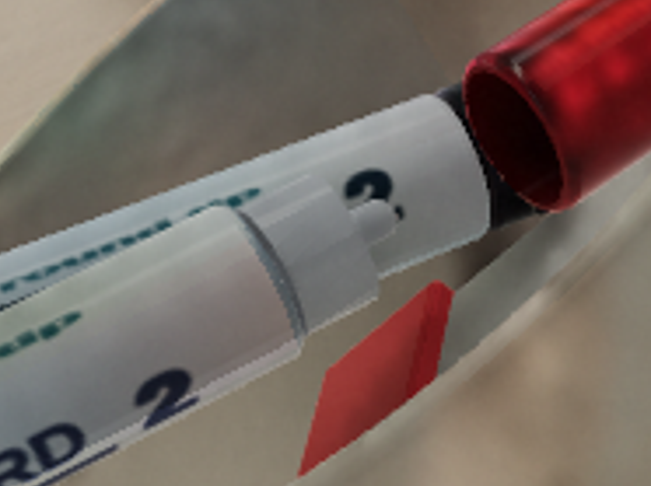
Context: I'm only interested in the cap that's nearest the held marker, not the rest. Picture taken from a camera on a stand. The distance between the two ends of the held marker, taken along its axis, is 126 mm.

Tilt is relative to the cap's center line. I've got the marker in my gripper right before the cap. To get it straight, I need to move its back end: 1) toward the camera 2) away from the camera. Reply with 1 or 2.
1

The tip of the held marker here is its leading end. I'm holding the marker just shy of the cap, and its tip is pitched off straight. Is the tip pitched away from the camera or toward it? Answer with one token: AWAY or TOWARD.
TOWARD

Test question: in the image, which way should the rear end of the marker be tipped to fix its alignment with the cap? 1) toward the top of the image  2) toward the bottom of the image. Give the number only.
2

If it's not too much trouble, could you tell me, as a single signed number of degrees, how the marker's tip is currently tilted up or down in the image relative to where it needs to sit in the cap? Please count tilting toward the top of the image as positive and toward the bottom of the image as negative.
-6°
